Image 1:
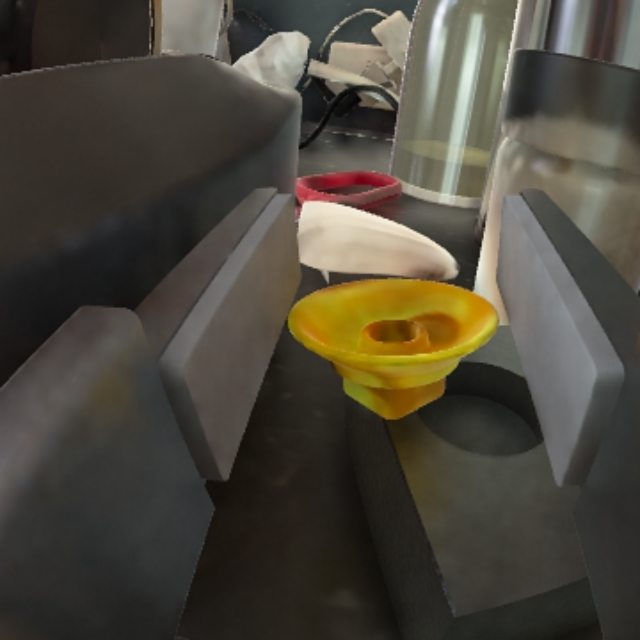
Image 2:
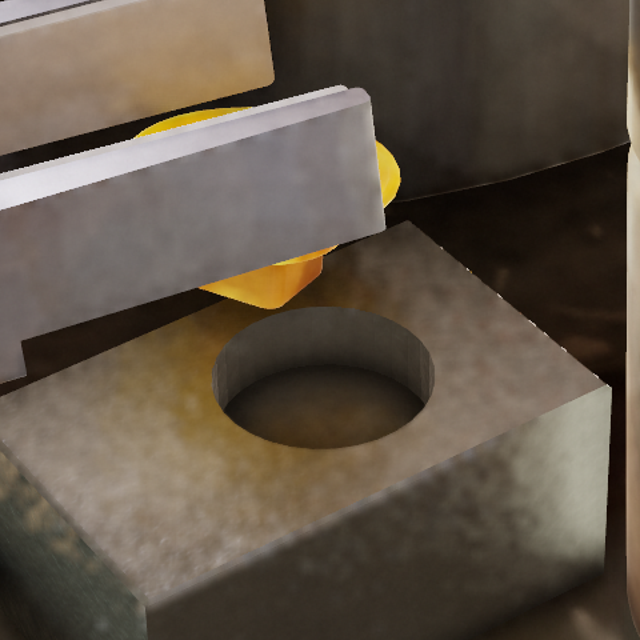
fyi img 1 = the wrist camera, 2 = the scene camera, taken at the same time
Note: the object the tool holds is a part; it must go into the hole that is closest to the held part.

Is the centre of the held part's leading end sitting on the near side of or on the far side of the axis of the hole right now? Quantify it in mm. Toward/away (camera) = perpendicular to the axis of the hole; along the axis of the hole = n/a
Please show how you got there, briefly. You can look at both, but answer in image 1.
Image 1: leading end at [394, 392], hole at [484, 403]
Image 2: leading end at [253, 277], hole at [322, 375]
Let g be the gap along the axis, d the offset away from image 1's camera, and s the offset to the right in image 1
s ≈ -17.9 mm
In image 1 it looks -3.1 mm out along the axis: 0.78 g + 0.62 d + 0.07 s = -3.1
In image 2 it looks -9.0 mm across the axis (right is positive): 1.0 d + 0.1 s = -9.0
Solving: g = 3.4 mm, d = -7.2 mm
So: Near side, 7.2 mm
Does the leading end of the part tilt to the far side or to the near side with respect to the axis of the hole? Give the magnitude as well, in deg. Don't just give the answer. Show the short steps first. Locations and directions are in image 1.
Leading end at [394, 392]
10 mm back along its center line: [393, 346]
If it were straight, that would be at [401, 350]
The difference has a component of 3.6 px to the far side
At about 3.19 px/mm, that's 3.6 / 3.19 = 1.1 mm
Its top leans asin(1.1 / 10) = 6° that way, so its leading end points to the near side
So: Near side, 6 degrees
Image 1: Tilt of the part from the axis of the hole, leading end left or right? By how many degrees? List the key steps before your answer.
Leading end at [394, 392]
10 mm back along its center line: [393, 346]
If it were straight, that would be at [401, 350]
The difference has a component of 9.0 px left
At about 5.52 px/mm, that's 9.0 / 5.52 = 1.6 mm
Its top leans asin(1.6 / 10) = 9° that way, so its leading end points right
So: Right, 9 degrees
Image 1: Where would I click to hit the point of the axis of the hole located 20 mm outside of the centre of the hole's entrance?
[508, 322]
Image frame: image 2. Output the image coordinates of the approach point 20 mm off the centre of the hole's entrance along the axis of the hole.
[319, 256]
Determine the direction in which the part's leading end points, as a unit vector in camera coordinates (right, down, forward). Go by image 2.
[-0.03, 0.88, 0.48]
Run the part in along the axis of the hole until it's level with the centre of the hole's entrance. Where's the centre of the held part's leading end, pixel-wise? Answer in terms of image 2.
[254, 298]
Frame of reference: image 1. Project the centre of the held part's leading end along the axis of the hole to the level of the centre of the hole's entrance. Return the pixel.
[391, 406]
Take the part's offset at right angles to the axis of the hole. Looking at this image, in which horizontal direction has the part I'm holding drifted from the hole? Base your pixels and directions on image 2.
To the left.
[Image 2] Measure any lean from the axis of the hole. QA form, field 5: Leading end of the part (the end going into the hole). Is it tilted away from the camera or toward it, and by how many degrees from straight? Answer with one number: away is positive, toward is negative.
-10°
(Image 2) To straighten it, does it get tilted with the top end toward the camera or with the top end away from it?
Top toward
